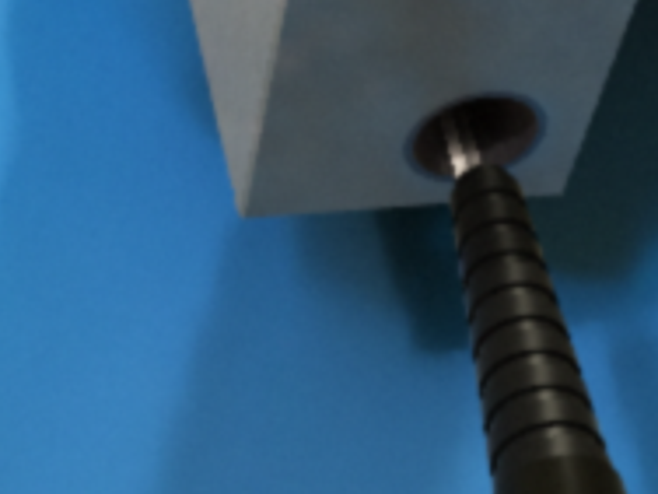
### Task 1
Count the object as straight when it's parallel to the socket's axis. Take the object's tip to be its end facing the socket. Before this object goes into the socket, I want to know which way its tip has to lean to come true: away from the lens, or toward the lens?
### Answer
Toward the lens

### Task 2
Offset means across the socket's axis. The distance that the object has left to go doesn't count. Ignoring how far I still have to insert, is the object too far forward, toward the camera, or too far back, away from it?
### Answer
It's too far back.

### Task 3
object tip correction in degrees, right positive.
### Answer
-2

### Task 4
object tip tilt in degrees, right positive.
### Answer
2
